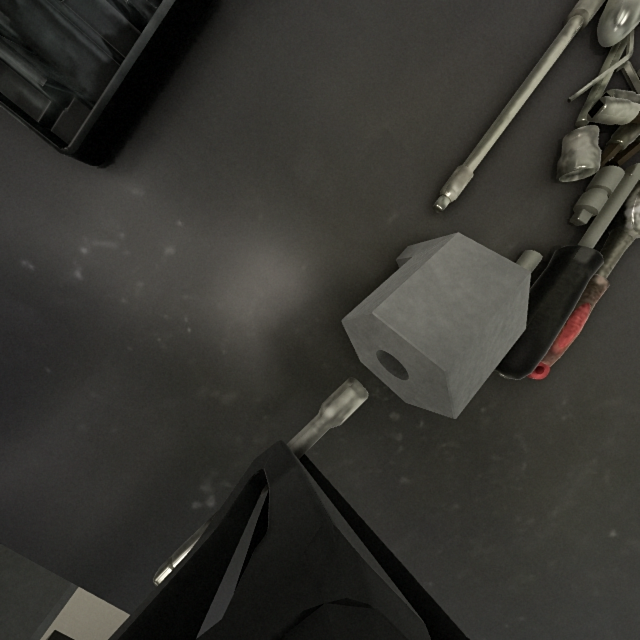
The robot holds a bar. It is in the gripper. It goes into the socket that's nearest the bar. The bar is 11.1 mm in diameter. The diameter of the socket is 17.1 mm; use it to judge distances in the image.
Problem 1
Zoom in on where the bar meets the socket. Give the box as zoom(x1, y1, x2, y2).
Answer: zoom(250, 320, 410, 480)
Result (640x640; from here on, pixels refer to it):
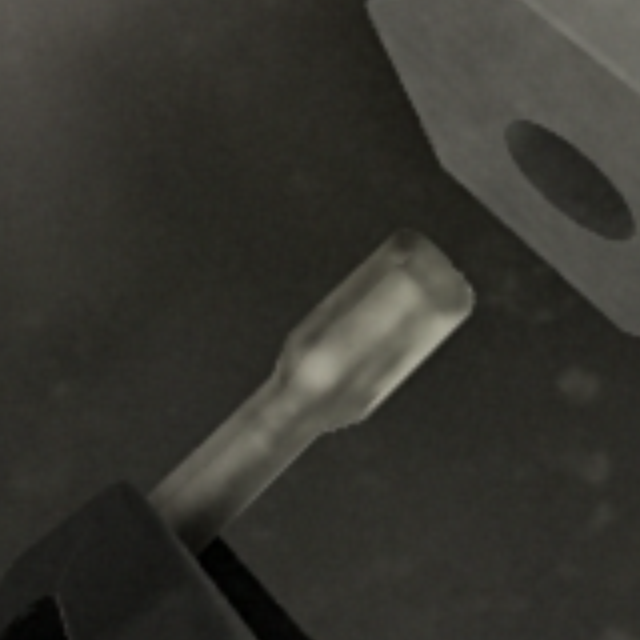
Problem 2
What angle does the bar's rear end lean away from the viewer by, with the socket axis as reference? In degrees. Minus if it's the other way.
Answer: 4
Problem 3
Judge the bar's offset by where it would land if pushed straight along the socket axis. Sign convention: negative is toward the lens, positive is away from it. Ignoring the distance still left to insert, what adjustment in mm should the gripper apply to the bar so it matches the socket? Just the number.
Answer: -3.9
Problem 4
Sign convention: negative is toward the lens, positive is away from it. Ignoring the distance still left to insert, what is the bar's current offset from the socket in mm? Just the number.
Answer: 3.9
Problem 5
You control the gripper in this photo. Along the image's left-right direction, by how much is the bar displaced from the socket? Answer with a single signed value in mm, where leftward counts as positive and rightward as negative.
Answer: +3.4 mm
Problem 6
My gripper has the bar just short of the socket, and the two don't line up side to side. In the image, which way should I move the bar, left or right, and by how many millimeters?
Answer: Right, 3.4 mm
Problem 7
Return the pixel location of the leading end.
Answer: (441, 262)
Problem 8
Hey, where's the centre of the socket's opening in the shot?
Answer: (566, 180)
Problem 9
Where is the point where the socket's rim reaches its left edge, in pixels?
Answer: (505, 124)
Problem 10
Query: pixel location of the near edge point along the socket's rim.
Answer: (589, 158)
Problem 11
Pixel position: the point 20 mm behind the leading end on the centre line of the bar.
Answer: (303, 397)
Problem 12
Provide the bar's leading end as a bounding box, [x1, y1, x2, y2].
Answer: [404, 222, 480, 302]
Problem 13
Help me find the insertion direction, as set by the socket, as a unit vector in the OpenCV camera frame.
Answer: [0.73, -0.62, 0.29]
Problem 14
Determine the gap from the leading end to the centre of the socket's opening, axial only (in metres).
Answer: 0.0150
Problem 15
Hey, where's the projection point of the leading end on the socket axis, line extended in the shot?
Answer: (471, 279)
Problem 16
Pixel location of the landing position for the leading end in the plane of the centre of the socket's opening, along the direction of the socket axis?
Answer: (533, 167)
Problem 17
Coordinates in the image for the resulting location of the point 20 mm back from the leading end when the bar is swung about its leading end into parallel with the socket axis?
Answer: (306, 400)
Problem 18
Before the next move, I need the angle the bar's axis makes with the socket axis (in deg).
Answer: 4
